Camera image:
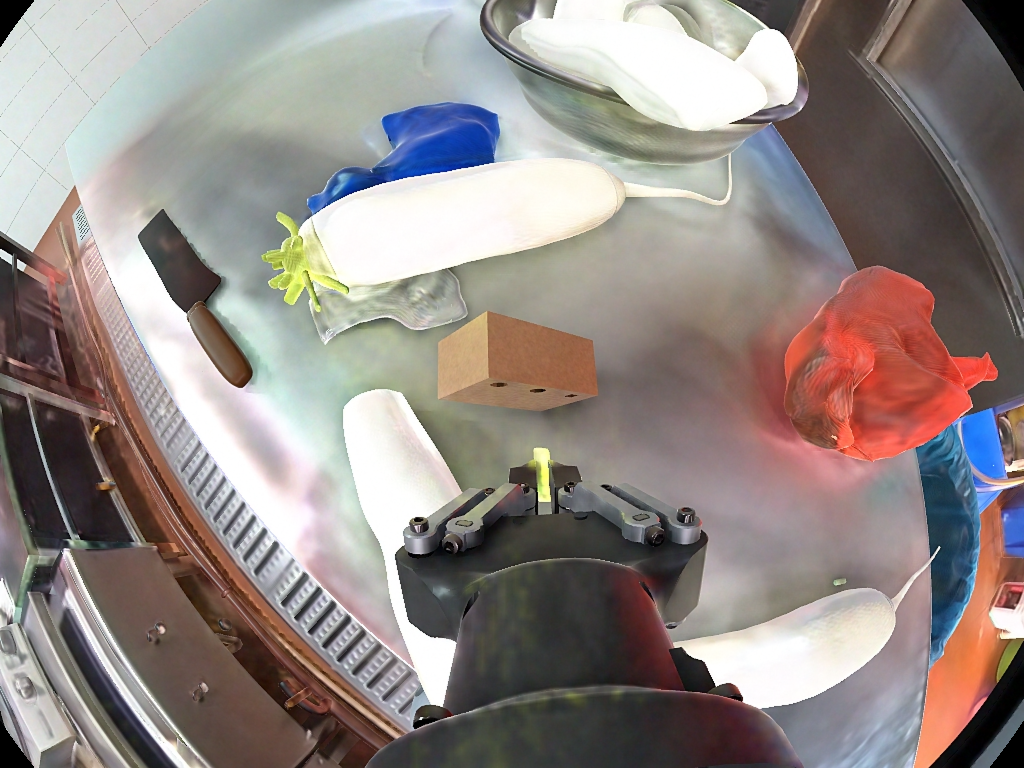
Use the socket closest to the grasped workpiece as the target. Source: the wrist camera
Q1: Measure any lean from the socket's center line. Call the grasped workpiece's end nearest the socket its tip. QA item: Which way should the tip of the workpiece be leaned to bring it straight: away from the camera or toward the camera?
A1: The tip should be leaned 8° toward the camera.
